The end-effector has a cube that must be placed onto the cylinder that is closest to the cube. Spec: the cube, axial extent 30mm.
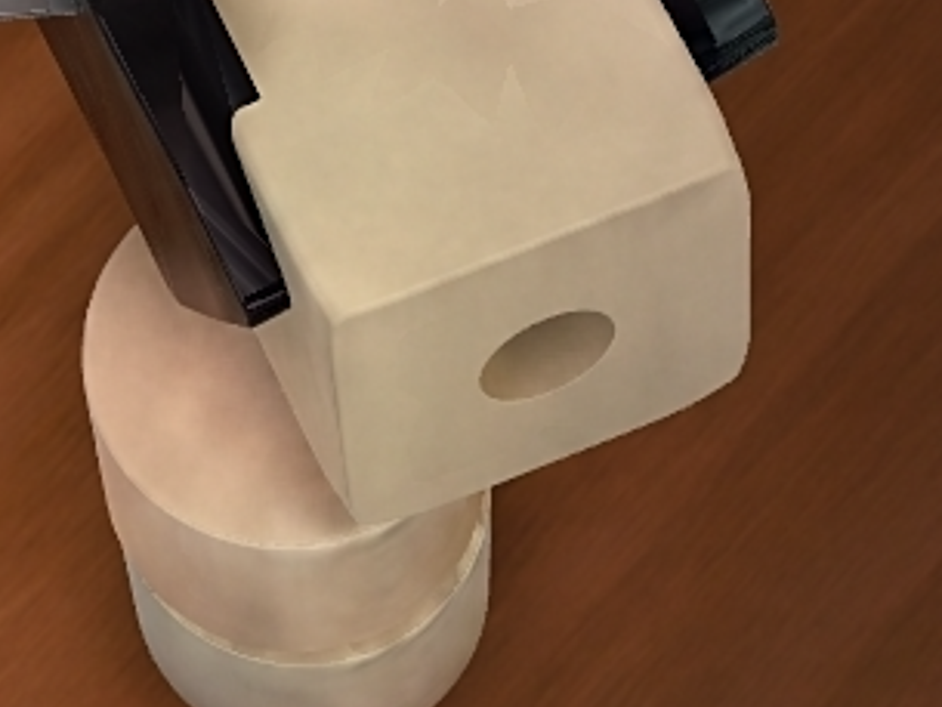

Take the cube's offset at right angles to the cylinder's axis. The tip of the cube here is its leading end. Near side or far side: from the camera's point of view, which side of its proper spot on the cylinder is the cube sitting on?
Far side
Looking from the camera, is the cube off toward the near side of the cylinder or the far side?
Far side
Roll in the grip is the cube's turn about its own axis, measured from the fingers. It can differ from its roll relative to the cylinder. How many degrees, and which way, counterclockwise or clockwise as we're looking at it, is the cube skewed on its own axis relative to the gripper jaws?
8 degrees clockwise
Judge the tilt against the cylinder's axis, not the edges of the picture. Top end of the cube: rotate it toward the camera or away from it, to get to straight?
Toward
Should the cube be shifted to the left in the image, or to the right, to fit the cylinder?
It should be shifted to the left.
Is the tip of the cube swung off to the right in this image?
Yes.
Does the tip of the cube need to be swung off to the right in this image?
No.
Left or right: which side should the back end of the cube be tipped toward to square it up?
Right
